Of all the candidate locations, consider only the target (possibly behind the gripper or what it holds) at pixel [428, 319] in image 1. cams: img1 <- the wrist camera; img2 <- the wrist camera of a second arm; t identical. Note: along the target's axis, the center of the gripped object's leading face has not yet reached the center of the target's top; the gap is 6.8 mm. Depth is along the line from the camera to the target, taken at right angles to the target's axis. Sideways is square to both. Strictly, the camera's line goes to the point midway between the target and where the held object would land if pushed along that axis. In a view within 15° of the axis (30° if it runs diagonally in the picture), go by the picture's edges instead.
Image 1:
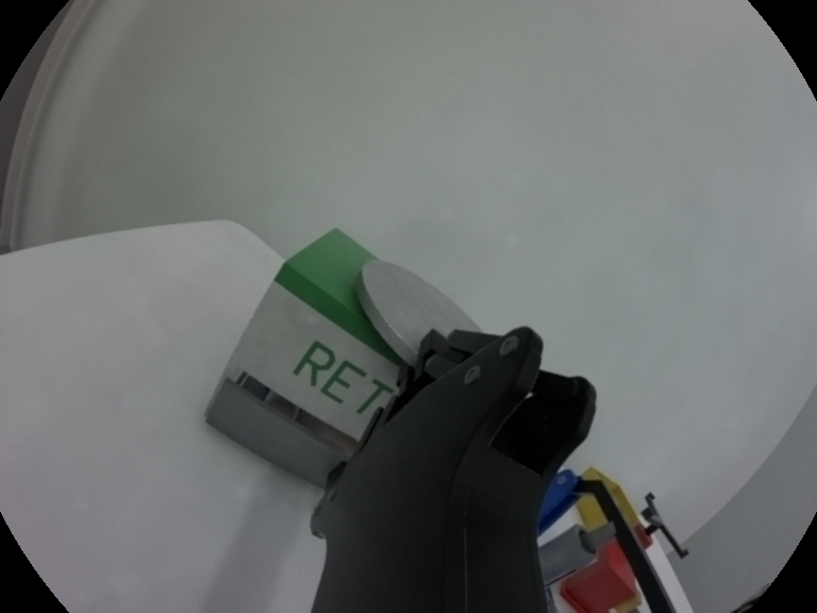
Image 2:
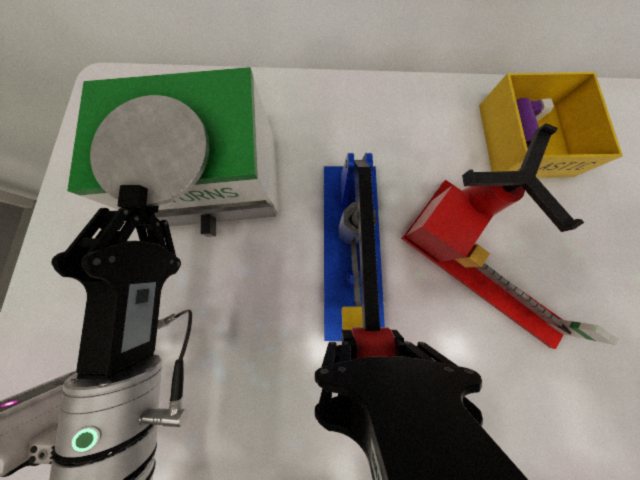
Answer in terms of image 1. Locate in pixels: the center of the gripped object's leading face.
(436, 330)
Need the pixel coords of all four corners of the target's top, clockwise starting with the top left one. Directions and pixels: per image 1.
(283, 261), (335, 226), (492, 345), (544, 438)
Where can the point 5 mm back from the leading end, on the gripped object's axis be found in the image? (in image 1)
(442, 324)
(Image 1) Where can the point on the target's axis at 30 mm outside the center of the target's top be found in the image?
(458, 284)
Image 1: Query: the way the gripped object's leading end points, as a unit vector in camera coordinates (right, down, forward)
[-0.61, 0.72, 0.33]
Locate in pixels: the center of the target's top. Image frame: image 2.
(164, 124)
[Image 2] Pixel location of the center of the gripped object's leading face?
(153, 151)
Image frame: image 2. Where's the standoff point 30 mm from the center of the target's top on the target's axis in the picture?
(139, 99)
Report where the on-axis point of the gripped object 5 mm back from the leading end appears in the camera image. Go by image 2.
(148, 148)
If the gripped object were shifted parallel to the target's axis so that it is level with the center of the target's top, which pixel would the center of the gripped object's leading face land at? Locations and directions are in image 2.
(158, 155)
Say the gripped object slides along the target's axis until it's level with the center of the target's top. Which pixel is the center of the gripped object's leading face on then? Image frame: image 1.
(428, 339)
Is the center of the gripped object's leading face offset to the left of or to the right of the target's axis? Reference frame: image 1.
Right
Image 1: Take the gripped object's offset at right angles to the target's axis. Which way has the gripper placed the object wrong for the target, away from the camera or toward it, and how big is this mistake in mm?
Toward the camera, 32.6 mm.
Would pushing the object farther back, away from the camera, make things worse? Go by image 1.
No
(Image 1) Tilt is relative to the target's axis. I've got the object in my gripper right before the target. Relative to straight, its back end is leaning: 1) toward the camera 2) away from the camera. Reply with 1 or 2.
1
